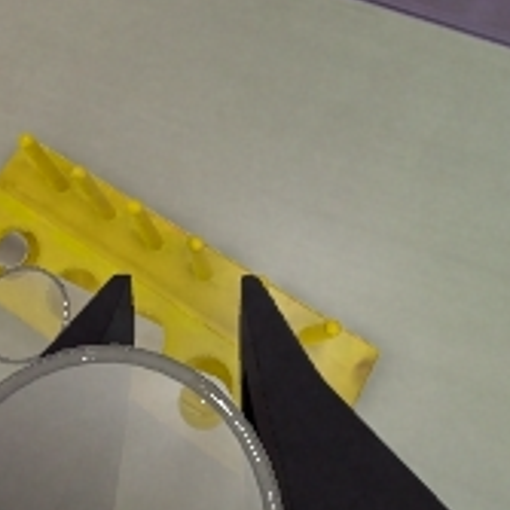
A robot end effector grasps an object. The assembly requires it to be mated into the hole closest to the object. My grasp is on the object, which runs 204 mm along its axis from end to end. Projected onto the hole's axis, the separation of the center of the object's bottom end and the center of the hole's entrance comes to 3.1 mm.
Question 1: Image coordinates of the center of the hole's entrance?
(204, 385)
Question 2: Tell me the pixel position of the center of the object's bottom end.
(204, 401)
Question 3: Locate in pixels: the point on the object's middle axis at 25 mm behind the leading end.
(202, 403)
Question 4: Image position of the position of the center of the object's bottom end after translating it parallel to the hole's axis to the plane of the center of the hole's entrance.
(205, 400)
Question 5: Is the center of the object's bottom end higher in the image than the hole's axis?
no
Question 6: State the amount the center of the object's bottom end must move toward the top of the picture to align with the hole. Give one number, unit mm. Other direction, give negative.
5.4
